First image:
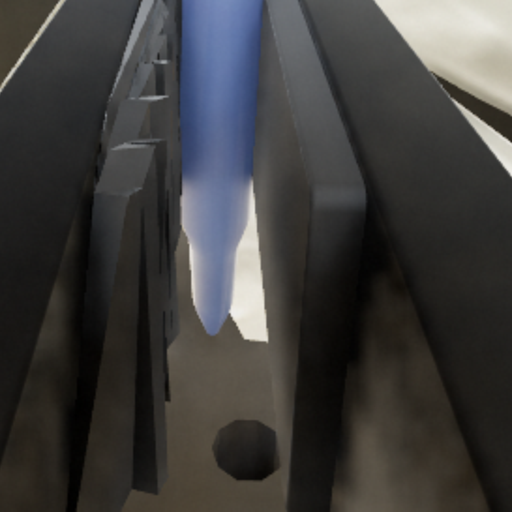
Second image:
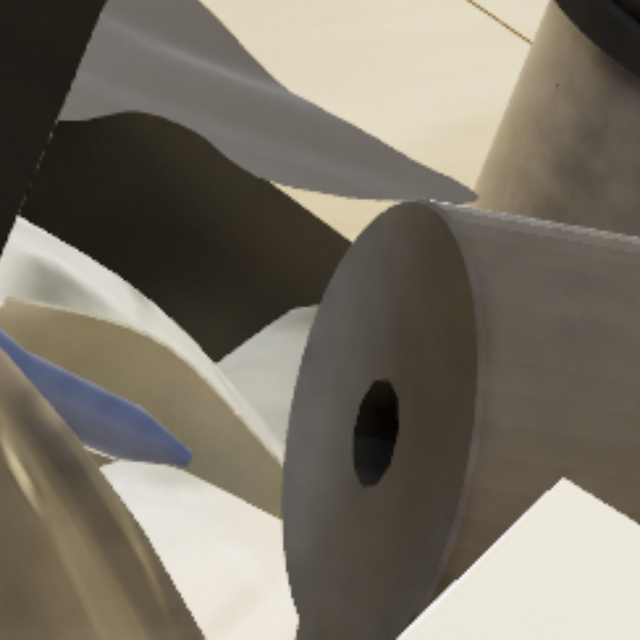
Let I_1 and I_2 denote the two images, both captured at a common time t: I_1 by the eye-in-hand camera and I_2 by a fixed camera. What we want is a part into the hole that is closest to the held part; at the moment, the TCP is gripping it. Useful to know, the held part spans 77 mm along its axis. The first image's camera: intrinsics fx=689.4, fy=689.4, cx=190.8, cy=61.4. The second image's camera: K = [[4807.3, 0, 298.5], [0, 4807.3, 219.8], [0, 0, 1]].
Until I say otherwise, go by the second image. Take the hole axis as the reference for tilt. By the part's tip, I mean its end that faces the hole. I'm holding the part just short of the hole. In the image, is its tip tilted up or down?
Down

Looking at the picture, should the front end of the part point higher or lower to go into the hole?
higher

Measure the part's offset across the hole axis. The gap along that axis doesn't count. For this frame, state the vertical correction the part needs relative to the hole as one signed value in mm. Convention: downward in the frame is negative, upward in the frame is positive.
+6 mm

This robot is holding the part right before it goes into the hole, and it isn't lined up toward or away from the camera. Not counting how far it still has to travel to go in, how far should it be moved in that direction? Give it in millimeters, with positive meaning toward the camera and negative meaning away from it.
-4 mm

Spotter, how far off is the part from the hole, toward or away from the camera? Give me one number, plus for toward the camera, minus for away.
+4 mm

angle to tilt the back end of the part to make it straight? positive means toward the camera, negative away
-7°

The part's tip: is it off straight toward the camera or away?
Away, by 7°.

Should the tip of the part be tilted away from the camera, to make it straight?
No
